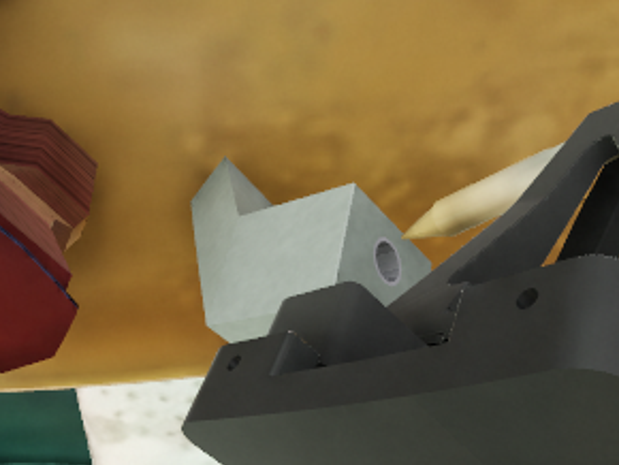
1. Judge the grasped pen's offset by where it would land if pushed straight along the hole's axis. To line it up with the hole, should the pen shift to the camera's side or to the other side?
the camera's side
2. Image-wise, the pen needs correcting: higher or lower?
Lower
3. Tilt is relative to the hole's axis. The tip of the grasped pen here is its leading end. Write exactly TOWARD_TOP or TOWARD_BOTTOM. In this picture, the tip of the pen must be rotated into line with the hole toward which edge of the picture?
TOWARD_TOP
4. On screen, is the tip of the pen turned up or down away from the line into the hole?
down
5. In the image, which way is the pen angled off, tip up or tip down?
Tip down
